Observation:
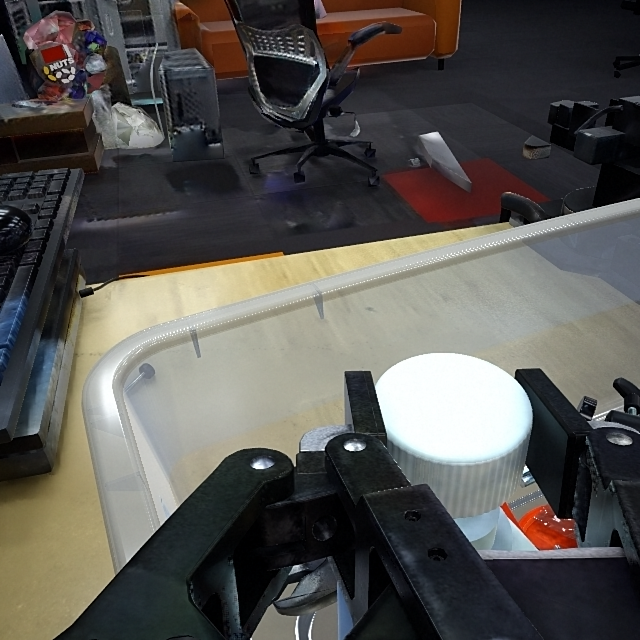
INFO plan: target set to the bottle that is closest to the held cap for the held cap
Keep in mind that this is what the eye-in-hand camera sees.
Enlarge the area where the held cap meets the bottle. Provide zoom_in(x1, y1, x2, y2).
zoom_in(260, 320, 560, 620)
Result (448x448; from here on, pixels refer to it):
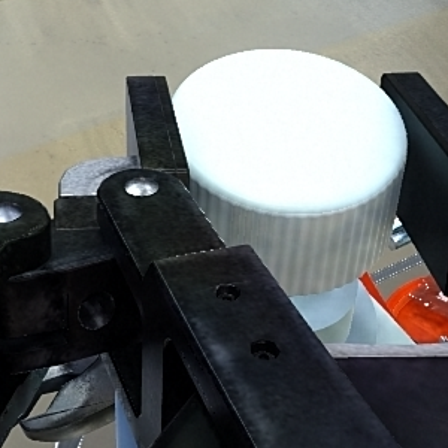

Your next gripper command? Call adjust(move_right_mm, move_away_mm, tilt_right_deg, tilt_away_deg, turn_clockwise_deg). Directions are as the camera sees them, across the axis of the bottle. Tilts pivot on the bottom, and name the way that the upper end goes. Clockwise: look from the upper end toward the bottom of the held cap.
adjust(3.2, 4.2, 1, 3, 0)
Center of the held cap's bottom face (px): [276, 202]
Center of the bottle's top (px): [284, 272]
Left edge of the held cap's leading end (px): [165, 184]
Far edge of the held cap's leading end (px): [286, 125]
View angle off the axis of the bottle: 40.9°
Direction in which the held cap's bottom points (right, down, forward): [0.05, 0.81, 0.59]
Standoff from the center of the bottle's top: 22.8 mm
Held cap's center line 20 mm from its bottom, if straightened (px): [286, 118]
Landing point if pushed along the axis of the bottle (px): [266, 285]
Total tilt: 2.7°
